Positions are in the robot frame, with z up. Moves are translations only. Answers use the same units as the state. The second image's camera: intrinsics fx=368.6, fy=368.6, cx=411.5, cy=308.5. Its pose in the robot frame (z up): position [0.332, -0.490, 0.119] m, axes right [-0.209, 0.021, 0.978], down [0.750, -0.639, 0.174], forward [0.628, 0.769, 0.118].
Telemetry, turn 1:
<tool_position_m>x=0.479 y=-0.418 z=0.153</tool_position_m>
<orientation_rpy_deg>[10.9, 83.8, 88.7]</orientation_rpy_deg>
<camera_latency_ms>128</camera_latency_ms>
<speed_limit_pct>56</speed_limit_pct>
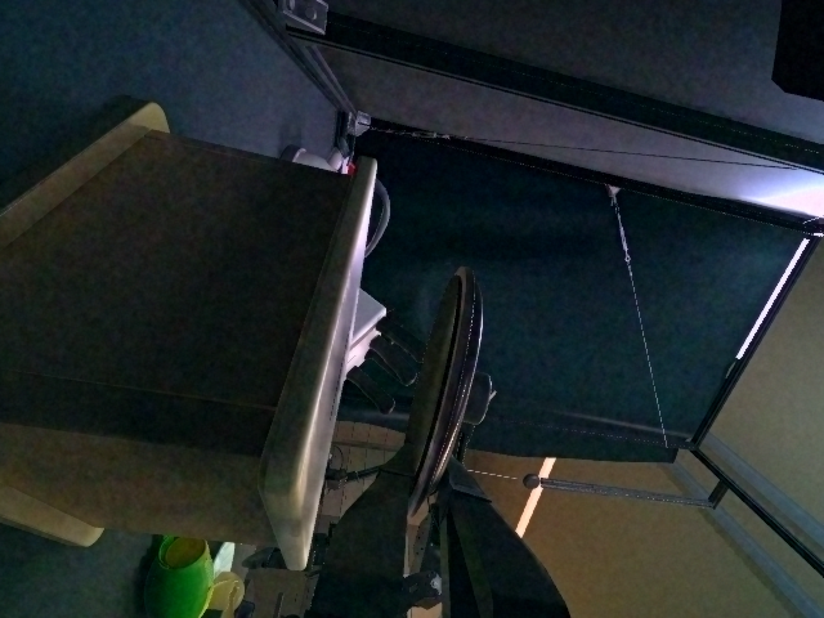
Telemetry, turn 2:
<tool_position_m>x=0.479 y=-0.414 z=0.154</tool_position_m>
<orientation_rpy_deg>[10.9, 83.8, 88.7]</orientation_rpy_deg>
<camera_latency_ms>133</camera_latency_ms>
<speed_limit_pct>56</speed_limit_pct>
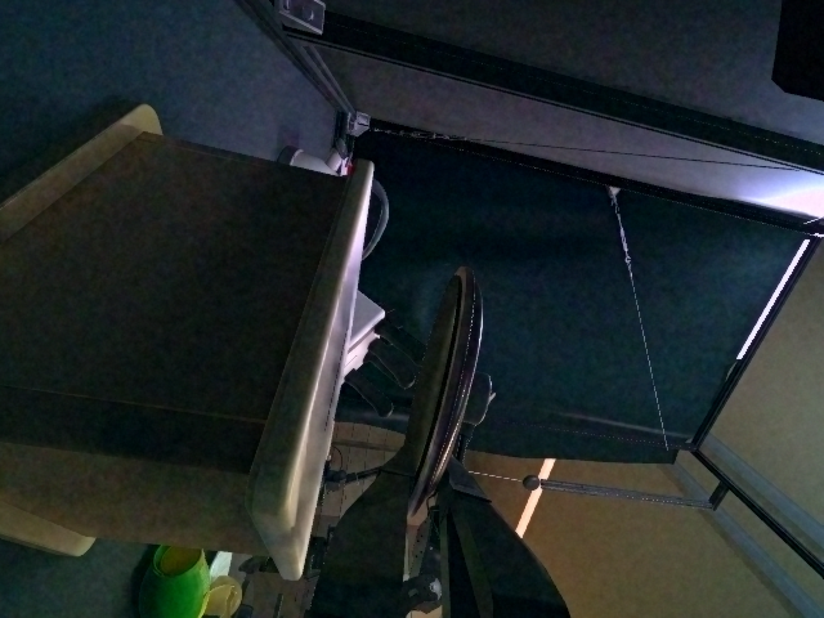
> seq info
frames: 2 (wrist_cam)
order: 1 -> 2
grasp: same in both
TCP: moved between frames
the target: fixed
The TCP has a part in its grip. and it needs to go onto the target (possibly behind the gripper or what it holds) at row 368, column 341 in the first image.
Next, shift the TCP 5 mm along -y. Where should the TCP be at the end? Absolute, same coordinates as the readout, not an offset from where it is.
x=0.479 y=-0.419 z=0.154
